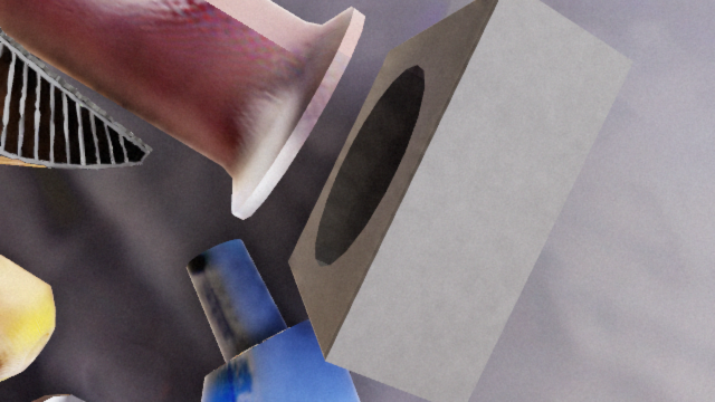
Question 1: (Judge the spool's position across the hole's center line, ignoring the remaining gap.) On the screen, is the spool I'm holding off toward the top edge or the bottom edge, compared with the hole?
top
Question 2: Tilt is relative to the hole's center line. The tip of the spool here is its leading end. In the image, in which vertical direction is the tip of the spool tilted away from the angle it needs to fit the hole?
Down
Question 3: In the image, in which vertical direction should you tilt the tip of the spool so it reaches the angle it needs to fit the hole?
Up
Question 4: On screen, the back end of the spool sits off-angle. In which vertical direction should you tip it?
Down
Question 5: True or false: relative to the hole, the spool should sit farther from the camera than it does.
True
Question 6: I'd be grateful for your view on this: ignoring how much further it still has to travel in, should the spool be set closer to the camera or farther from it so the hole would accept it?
farther
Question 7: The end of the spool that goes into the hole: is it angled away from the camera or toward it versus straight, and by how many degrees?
Away from the camera, 2°
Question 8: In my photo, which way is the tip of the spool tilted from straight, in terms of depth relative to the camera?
Away from the camera
